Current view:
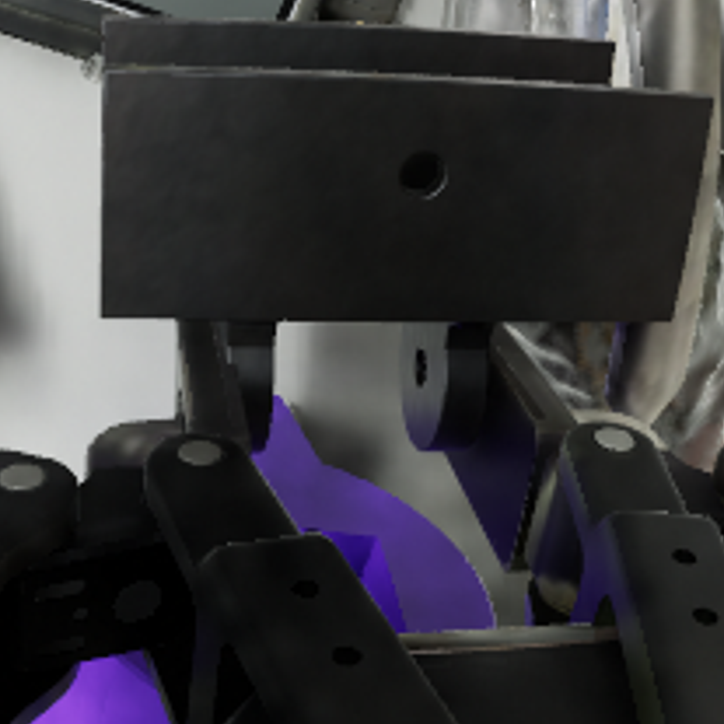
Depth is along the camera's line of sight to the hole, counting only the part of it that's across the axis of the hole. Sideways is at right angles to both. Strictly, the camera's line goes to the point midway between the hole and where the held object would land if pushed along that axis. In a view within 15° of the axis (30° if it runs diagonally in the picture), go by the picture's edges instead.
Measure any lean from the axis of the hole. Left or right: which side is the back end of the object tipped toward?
Left
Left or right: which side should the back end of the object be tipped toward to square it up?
Right
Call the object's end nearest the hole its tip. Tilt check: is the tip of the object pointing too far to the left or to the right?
right
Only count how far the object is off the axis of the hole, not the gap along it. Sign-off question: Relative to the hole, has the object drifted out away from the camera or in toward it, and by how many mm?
In toward the camera, 4.1 mm
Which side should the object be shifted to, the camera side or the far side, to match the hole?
The far side, 4.1 mm.
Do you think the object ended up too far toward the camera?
Yes
